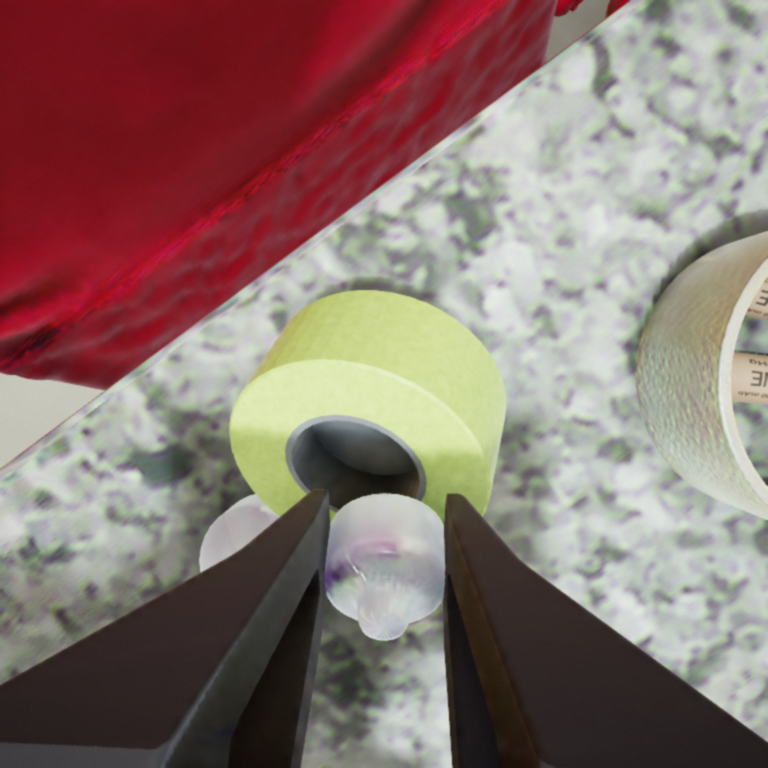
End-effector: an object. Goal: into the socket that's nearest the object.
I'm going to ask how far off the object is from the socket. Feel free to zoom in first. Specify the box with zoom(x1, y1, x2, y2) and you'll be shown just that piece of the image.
zoom(210, 270, 610, 670)
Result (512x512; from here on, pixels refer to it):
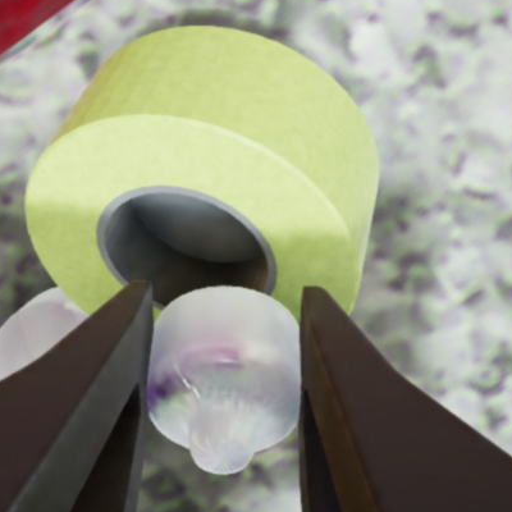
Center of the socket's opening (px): (184,257)
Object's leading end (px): (227,338)
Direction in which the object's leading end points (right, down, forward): [0.04, -0.57, 0.82]
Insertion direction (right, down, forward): [0.26, -0.61, 0.75]
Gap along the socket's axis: 11.6 mm
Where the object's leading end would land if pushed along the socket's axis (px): (245,282)
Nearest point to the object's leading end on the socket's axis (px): (162,312)
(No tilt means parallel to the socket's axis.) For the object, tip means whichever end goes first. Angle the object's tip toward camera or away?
toward
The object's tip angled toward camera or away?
away
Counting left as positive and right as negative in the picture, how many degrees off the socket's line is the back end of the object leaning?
-11°
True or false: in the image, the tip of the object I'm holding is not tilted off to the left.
False
